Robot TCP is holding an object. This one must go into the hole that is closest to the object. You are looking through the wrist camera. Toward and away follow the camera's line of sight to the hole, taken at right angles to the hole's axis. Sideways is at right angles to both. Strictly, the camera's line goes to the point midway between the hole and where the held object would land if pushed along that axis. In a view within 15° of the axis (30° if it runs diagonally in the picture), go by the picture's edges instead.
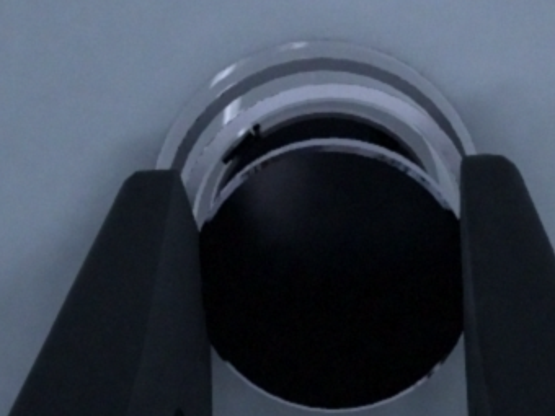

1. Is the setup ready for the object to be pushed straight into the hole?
No. Tilt the object's tail end 9° to the right and 5° further from the camera, pivoting on its leading end. Shift the object 2.7 mm further from the camera. Then slide it straight in.
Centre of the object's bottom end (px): (334, 269)
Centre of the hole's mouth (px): (329, 231)
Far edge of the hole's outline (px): (374, 344)
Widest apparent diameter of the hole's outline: 267 px
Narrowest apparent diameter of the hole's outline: 249 px
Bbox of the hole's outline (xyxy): [195, 102, 457, 354]
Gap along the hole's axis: 15.4 mm
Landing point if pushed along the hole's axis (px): (309, 207)
